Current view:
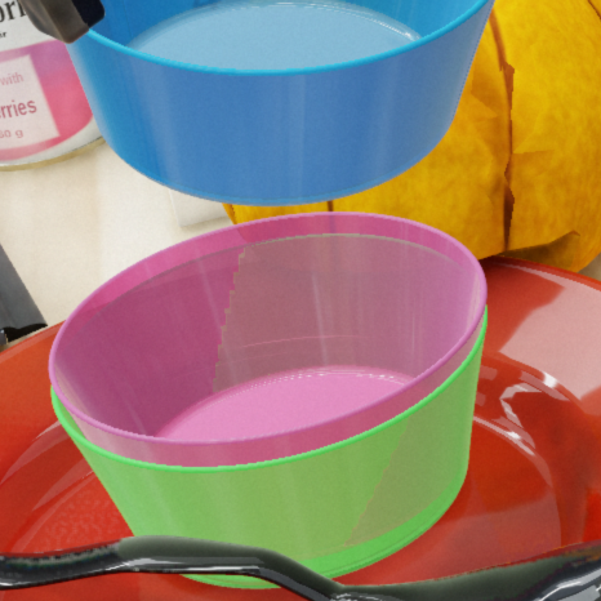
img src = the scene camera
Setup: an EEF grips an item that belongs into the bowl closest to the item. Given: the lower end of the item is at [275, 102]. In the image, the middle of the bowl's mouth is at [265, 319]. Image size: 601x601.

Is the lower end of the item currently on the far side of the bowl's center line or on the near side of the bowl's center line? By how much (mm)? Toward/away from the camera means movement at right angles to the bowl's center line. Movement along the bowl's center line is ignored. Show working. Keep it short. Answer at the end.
Leading end at [275, 102], bowl at [265, 319]
Gap along the axis ≈ 47.4 mm
Pushed straight in, it lands at [308, 257]
Its miss has a component of 51.1 px to the far side
Scale that way ≈ 1.75 px/mm
Offset = 51.1 / 1.75 = 29.2 mm
So: 29.2 mm to the far side
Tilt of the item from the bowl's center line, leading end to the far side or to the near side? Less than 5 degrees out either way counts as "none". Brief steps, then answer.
If it were straight, the item would be seen about 67° from end-on
It's seen about 56° from end-on
Its back end leans 67 - 56 = 11° to the near side, so its leading end points to the far side
So: far side
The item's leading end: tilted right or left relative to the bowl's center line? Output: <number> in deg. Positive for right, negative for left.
-9
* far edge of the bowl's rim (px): [246, 223]
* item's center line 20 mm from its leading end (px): [273, 37]
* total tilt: 14 degrees
